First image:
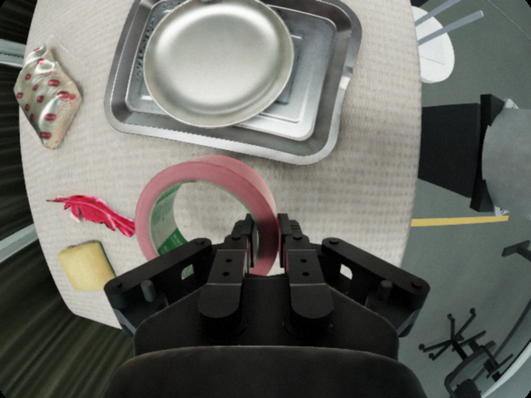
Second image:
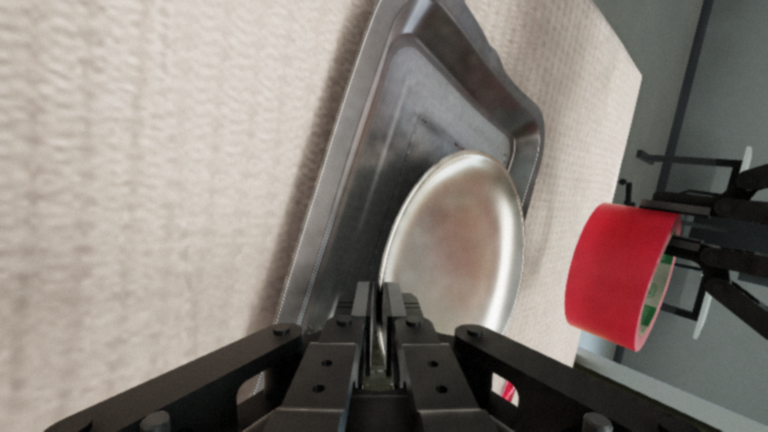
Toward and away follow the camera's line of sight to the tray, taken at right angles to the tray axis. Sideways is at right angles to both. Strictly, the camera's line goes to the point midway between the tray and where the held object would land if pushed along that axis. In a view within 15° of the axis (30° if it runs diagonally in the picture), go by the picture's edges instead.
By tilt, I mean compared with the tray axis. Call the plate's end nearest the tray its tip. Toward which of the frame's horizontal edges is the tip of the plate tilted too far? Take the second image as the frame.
Toward the bottom edge

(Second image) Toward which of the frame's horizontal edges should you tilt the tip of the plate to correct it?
Toward the top edge

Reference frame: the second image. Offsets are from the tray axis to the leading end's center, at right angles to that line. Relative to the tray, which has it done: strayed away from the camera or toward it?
away

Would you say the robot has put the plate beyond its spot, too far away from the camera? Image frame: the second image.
Yes

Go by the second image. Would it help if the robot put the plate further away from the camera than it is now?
No
